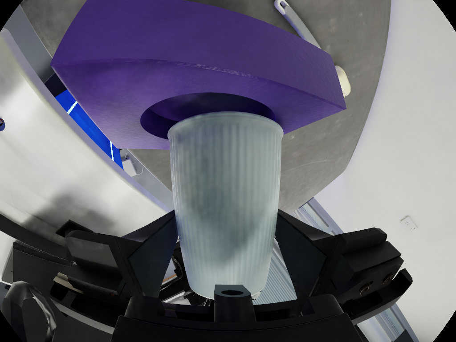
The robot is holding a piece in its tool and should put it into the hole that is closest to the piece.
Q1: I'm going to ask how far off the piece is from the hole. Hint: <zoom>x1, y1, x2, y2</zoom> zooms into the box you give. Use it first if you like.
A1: <zoom>100, 40, 380, 320</zoom>
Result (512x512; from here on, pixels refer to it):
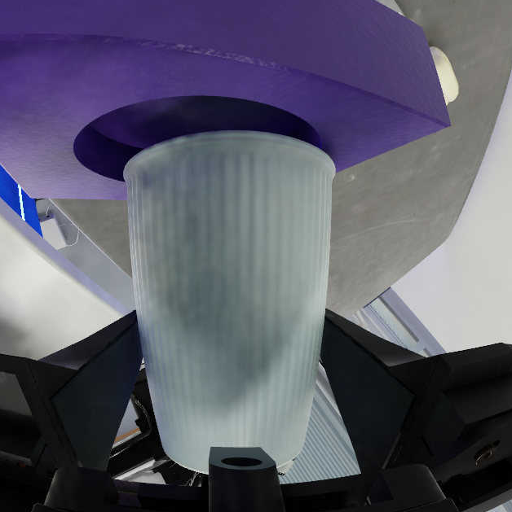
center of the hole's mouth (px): (196, 157)
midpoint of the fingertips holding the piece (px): (229, 321)
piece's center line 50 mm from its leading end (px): (230, 304)
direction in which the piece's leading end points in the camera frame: [-0.02, -0.99, 0.15]
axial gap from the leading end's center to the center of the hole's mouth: 3.7 mm
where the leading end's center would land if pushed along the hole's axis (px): (228, 167)
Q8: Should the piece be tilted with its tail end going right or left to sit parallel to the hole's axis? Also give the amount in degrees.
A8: right, 1°
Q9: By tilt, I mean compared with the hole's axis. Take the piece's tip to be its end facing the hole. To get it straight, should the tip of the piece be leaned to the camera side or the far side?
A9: Lean it 3° to the camera side.
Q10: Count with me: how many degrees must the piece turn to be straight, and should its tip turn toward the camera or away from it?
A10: 3 degrees, toward the camera.
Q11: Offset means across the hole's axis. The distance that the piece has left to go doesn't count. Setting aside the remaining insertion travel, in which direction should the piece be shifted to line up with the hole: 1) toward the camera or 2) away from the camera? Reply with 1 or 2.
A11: 1
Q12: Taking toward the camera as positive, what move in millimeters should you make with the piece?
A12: 12.6 mm
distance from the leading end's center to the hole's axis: 17.4 mm
